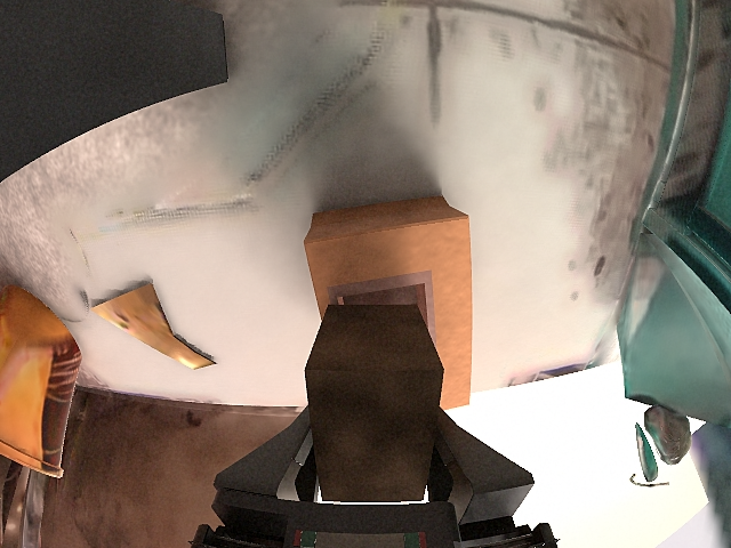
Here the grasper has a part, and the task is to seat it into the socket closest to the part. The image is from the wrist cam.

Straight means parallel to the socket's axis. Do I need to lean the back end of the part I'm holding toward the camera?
No.

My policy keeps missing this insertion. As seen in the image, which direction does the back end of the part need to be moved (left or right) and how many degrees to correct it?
Right, 3 degrees

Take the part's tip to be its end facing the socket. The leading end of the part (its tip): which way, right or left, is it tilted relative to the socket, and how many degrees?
Right, 3°

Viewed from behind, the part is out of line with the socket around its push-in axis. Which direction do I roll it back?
Counterclockwise

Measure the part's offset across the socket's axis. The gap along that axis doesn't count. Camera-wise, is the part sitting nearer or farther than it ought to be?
farther

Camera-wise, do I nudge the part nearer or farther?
nearer

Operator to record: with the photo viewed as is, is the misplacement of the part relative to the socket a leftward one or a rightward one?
Leftward

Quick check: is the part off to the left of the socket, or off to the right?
It's off to the left.
